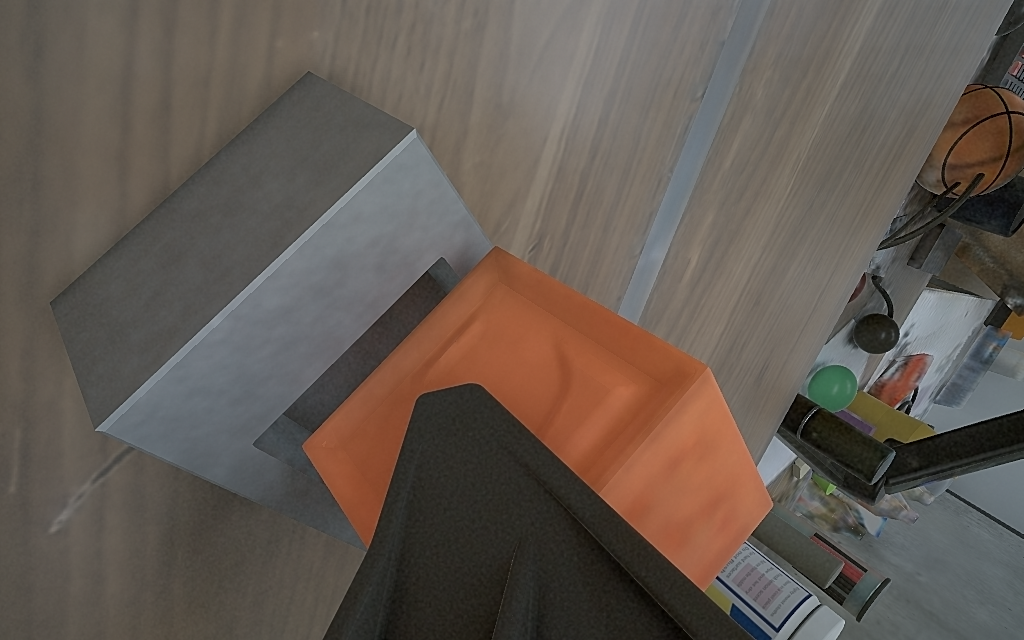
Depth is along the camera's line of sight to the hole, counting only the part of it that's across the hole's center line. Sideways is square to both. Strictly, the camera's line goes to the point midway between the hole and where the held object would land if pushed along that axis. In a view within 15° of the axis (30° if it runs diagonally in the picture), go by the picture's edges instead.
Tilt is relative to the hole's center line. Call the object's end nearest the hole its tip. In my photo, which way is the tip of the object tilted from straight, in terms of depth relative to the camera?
Away from the camera

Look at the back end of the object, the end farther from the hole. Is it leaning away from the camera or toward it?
Toward it

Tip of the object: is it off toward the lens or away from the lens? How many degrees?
Away from the lens, 6°

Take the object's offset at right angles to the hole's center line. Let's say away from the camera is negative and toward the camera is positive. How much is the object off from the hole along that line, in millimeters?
+4.6 mm

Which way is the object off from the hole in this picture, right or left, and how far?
Right, 8.3 mm

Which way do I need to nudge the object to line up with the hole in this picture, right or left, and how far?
Left, 8.3 mm
